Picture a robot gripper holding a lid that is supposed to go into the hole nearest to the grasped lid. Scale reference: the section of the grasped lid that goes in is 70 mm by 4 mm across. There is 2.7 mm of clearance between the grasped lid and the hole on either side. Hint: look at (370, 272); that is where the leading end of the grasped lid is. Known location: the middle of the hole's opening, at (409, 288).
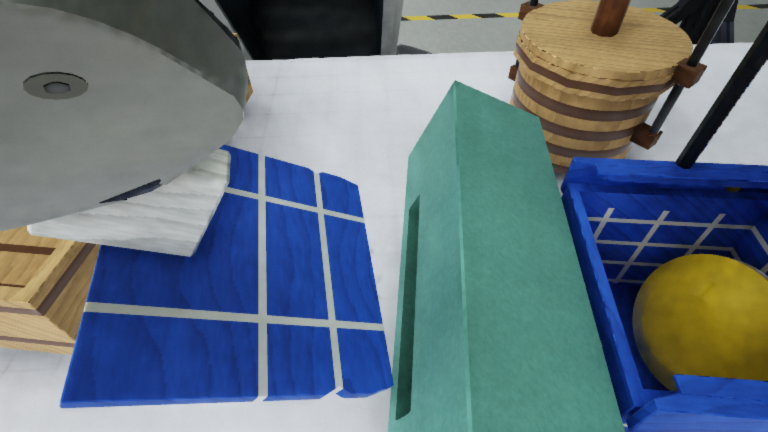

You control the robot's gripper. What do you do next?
Swing the lid's rear end 7° toward the top of the picture and 18° further from the camera, pivoting on its leading end. Then slide it straight in.
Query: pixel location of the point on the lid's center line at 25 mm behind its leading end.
(291, 261)
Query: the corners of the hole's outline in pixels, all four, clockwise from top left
(420, 193), (410, 412), (395, 421), (409, 208)
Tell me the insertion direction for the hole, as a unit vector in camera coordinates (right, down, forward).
[0.92, 0.31, 0.23]
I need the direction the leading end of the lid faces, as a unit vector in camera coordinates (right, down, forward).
[0.83, 0.20, 0.52]
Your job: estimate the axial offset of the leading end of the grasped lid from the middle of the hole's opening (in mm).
13.9
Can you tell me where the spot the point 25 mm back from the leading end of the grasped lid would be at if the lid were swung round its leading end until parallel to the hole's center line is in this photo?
(289, 248)
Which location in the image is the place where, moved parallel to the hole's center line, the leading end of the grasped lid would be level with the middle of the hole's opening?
(412, 285)
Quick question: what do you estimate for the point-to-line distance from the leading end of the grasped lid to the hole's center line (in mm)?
1.9
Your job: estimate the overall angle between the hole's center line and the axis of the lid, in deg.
19
